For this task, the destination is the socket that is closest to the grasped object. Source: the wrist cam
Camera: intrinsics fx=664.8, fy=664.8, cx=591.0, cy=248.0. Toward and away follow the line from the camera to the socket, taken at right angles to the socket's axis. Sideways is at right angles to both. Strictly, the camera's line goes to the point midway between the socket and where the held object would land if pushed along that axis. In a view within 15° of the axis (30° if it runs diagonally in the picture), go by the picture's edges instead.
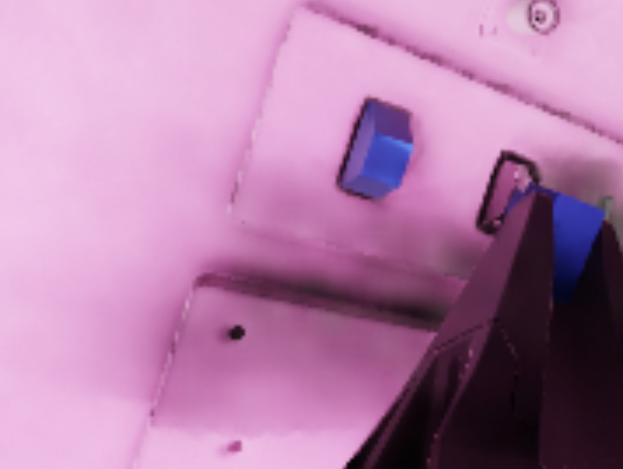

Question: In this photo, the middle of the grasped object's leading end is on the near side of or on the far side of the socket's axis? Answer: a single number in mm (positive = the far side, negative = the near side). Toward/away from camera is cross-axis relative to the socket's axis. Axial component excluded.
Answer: -4
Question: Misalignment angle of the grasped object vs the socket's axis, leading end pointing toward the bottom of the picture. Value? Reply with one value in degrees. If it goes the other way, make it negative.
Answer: 3
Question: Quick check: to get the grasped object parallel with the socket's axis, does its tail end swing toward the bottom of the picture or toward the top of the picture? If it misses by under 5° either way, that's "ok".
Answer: ok
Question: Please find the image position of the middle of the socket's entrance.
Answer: [510, 197]
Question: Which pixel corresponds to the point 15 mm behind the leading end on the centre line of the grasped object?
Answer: [541, 238]
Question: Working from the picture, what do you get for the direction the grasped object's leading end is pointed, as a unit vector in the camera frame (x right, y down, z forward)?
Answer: [-0.48, -0.22, 0.85]
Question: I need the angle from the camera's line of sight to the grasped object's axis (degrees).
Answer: 25
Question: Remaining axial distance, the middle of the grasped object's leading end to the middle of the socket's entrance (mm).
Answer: 19 mm
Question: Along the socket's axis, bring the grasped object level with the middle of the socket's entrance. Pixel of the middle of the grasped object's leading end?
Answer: [488, 207]
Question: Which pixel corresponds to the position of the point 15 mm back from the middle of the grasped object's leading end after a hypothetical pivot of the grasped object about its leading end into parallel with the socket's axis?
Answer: [539, 241]
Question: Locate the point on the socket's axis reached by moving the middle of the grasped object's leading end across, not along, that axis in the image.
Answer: [538, 213]
